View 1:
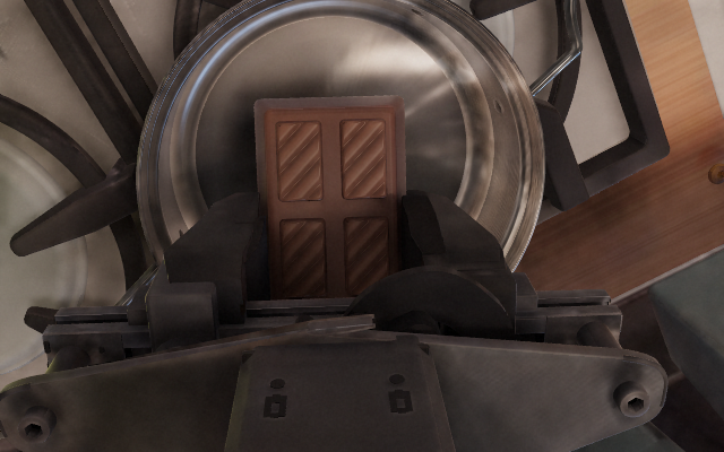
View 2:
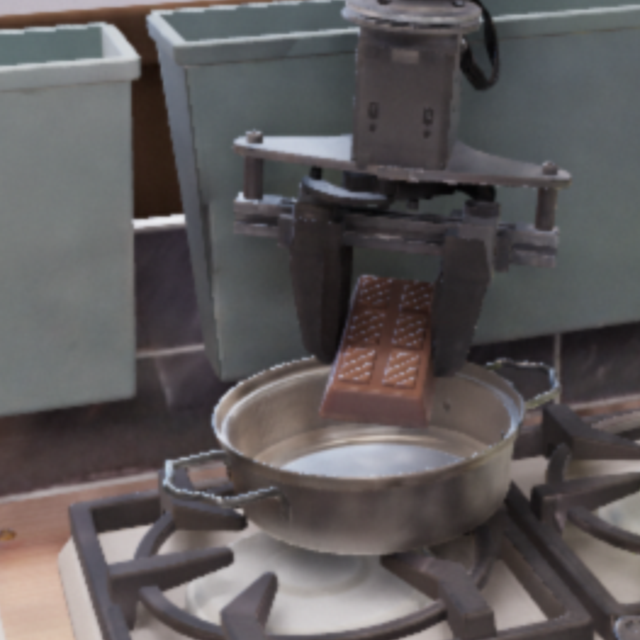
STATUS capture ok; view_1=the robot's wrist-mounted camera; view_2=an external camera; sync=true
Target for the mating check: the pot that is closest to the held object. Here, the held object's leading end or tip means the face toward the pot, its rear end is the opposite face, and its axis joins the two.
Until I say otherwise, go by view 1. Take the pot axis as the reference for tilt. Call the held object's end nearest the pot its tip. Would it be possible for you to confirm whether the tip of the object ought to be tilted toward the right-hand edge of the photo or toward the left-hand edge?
It ought to be tilted toward the left-hand edge.

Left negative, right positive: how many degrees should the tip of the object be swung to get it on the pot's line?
-2°

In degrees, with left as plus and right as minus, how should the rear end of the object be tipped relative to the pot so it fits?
-2°

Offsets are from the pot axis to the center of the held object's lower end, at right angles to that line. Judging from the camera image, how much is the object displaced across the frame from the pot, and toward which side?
7.8 mm toward the left

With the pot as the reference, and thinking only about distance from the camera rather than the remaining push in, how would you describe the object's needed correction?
Closer to the camera

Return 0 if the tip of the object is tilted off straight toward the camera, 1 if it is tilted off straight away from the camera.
1

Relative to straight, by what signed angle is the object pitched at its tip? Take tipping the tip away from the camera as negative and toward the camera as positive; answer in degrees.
-14°
